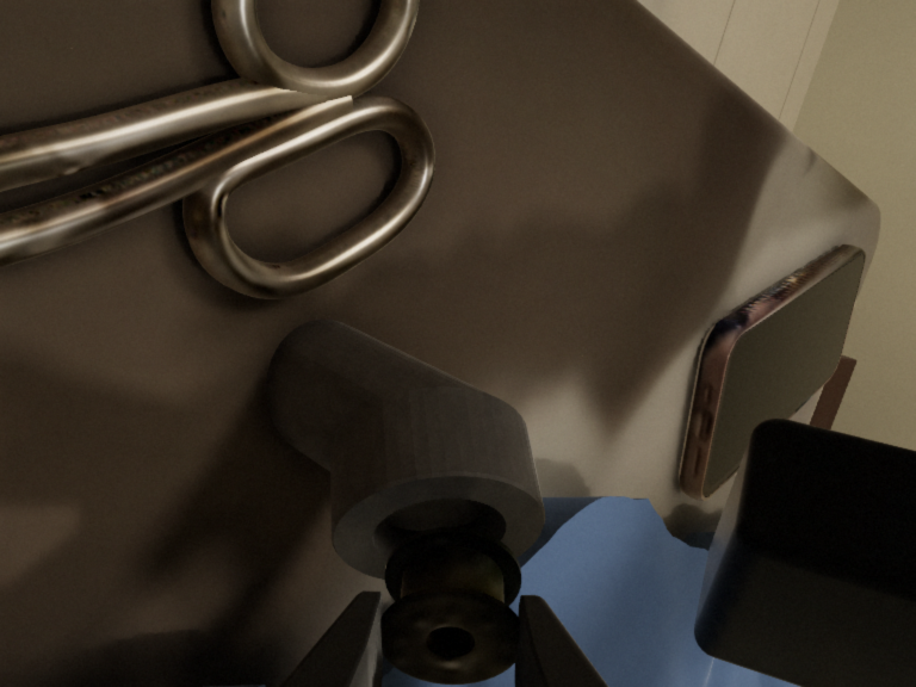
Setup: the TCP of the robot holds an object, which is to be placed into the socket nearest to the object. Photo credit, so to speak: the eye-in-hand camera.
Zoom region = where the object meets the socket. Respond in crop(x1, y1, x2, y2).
crop(320, 357, 650, 687)
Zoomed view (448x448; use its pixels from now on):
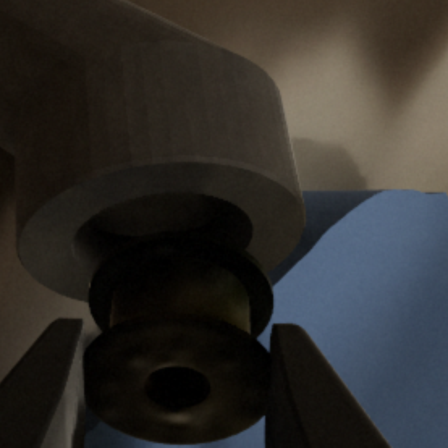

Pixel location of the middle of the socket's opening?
(163, 241)

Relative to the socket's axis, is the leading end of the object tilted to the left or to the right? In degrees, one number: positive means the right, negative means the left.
+7

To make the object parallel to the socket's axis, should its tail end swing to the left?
No

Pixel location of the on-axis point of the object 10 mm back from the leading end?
(177, 373)

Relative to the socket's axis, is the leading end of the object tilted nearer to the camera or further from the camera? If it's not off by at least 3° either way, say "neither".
Further

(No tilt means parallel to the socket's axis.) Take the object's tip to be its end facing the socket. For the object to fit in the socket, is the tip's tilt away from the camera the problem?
Yes

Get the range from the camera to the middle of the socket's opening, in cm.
13.6 cm

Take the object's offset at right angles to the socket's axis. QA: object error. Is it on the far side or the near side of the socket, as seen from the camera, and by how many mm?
Near side, 7.5 mm

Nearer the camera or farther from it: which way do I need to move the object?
Farther from it.

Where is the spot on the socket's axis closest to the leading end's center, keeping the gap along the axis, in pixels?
(172, 327)

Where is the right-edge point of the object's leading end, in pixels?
(273, 293)

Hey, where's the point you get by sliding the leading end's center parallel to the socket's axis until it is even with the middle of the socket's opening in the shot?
(170, 208)

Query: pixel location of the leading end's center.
(181, 296)

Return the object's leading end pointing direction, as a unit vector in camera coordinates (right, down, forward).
[0.03, -0.55, 0.83]

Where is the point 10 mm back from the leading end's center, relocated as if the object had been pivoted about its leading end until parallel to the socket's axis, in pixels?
(191, 385)
